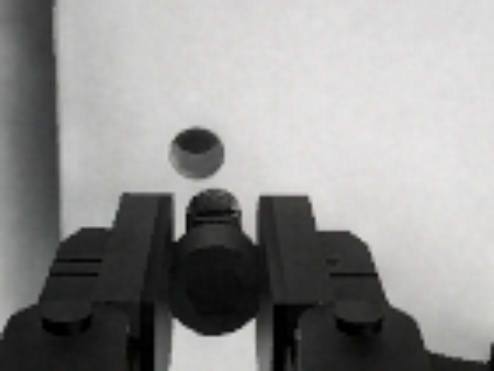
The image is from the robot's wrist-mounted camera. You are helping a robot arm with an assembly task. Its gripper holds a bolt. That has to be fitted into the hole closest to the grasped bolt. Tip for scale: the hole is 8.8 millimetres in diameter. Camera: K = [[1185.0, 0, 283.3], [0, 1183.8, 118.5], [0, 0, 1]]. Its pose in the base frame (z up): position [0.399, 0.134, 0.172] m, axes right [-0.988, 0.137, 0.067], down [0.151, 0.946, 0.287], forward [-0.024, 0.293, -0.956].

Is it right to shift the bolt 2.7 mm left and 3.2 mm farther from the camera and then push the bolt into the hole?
No. That move goes the wrong way. Shift the bolt 2.7 mm left and 3.2 mm closer to the camera. Then guide it straight in.

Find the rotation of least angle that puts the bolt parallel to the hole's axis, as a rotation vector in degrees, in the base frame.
[0, 0, 0]

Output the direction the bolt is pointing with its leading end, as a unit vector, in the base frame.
[0.00, 0.01, -1.00]

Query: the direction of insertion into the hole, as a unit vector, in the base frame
[0.00, 0.00, -1.00]

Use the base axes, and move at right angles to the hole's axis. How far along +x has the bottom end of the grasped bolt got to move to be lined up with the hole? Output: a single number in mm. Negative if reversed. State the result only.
2.2

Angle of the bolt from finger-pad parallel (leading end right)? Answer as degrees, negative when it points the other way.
-1
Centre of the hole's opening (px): (196, 154)
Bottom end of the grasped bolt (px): (213, 213)
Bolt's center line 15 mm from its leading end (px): (214, 251)
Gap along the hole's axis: 18.5 mm
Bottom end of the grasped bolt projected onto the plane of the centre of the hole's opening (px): (212, 172)
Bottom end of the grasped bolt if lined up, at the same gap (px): (195, 193)
